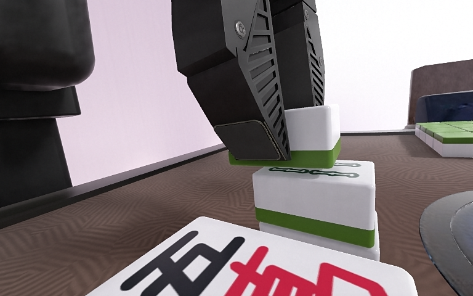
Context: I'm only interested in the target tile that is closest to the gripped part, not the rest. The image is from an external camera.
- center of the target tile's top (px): (312, 167)
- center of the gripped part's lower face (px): (285, 158)
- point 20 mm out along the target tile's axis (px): (311, 125)
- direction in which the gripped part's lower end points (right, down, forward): [0.12, 0.98, 0.16]
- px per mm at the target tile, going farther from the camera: 0.6
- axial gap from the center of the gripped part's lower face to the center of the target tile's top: 3 mm
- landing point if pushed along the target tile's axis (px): (285, 164)
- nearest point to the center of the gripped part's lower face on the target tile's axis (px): (312, 160)
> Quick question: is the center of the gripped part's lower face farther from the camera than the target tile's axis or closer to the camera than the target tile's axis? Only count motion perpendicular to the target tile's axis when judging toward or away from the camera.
farther
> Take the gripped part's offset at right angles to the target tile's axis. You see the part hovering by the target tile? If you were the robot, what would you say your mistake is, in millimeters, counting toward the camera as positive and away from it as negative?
-6 mm
